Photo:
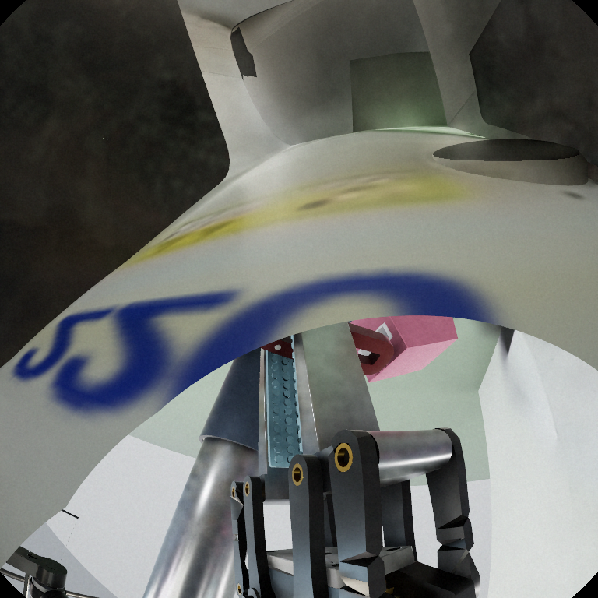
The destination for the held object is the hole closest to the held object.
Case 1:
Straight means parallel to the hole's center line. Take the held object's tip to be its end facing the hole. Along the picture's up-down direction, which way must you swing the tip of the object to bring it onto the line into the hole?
Upward

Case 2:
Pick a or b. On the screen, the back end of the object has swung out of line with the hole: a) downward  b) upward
b

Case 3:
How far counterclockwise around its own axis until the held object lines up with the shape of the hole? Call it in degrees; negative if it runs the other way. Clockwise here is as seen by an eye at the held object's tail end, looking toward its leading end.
-15

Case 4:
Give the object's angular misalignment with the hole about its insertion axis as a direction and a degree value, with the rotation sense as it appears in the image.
anticlockwise 15 deg

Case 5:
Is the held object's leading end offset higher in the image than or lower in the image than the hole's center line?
Lower

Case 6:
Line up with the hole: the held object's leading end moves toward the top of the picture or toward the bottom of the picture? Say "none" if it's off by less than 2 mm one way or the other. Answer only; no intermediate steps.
Up

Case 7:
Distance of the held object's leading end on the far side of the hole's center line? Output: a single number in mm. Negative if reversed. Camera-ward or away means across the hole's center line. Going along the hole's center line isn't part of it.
-12

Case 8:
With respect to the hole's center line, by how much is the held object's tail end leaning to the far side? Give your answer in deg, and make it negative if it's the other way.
2

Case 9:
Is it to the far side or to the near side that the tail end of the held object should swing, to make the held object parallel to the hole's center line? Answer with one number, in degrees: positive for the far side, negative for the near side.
-2
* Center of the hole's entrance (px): [374, 344]
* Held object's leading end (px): [385, 358]
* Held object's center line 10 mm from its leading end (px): [371, 354]
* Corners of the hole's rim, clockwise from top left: [382, 325], [389, 339], [366, 362], [360, 349]
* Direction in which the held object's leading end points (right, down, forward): [0.89, 0.30, 0.34]
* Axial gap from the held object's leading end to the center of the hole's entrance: 4 mm
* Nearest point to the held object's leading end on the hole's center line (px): [369, 345]
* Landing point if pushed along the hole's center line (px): [390, 357]
